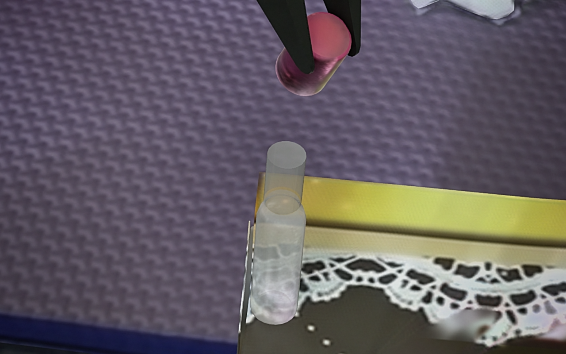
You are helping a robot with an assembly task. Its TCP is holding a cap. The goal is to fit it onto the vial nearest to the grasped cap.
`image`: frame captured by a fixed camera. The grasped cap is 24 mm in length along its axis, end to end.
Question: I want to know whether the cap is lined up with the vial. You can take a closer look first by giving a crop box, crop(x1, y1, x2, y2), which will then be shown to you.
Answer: crop(190, 0, 430, 240)
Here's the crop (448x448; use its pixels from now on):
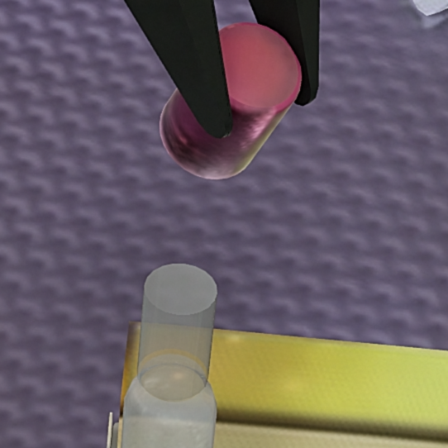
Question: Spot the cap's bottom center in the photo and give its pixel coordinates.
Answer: (207,133)
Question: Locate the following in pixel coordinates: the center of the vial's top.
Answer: (180,288)
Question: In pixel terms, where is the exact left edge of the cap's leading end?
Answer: (159,121)
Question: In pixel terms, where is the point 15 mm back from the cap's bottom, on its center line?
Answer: (237,91)
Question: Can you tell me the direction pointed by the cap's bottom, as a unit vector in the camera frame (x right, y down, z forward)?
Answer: [-0.31, 0.41, 0.86]
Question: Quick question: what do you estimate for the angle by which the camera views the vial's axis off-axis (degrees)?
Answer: 45
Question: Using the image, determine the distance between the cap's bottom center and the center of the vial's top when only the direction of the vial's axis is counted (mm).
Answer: 36
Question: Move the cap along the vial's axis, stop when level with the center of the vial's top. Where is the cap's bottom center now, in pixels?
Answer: (192,288)
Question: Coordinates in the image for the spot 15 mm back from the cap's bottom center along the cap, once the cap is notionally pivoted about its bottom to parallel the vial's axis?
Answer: (214,65)
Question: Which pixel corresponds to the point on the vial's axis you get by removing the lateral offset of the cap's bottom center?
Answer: (195,134)
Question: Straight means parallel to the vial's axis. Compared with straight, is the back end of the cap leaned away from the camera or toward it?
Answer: Toward the camera
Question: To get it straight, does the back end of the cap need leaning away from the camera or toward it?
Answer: Away from the camera
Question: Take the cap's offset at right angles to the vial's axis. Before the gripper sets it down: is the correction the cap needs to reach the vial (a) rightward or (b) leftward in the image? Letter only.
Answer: b
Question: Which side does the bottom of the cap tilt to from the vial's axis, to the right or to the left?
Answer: left
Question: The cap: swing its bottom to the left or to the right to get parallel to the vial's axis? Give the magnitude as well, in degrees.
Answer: 16° right
